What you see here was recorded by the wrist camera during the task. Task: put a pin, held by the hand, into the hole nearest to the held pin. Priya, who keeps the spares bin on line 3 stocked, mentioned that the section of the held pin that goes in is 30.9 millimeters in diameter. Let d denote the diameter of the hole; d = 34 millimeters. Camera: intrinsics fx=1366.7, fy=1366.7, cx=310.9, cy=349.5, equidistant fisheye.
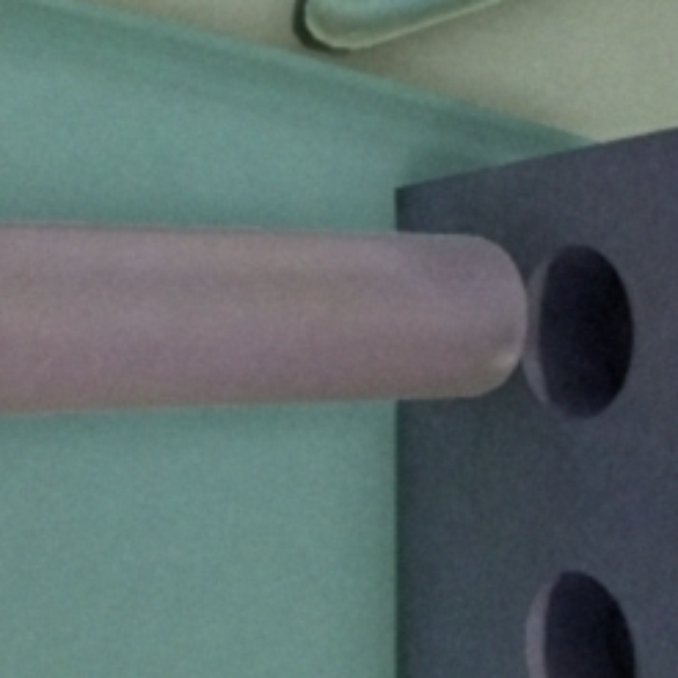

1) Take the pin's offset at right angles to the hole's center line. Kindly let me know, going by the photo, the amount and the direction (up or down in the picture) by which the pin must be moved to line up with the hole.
Down, 3.4 mm
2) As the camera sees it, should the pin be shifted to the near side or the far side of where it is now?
the near side
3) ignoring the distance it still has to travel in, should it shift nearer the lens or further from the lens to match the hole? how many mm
nearer the lens, 11.0 mm
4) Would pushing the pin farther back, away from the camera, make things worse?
Yes
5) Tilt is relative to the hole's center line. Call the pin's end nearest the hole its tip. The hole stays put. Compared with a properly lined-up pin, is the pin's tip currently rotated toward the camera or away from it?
The tip is rotated 4° away from the camera.
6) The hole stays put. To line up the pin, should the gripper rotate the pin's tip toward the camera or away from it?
Rotate the tip 4° toward the camera.
